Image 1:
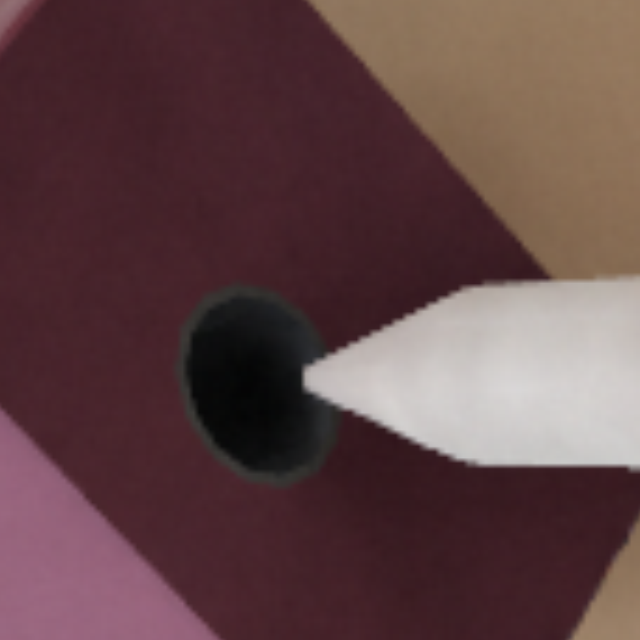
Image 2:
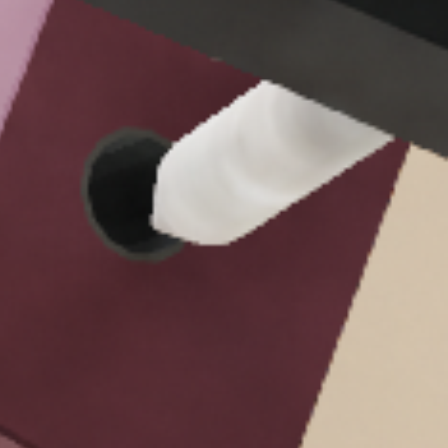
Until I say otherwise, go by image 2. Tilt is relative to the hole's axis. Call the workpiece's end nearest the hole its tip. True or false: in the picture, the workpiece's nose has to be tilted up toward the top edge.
True
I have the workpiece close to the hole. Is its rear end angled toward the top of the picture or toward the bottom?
Top
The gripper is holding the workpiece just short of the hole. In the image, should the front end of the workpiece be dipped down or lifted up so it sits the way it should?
up
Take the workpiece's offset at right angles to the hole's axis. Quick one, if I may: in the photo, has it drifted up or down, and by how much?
Down, 3.1 mm
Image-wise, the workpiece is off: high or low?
Low
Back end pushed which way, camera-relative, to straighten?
Away from the camera.
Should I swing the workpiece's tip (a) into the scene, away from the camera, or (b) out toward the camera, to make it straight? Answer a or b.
b
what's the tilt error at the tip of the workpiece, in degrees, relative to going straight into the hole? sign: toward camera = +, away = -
-15°
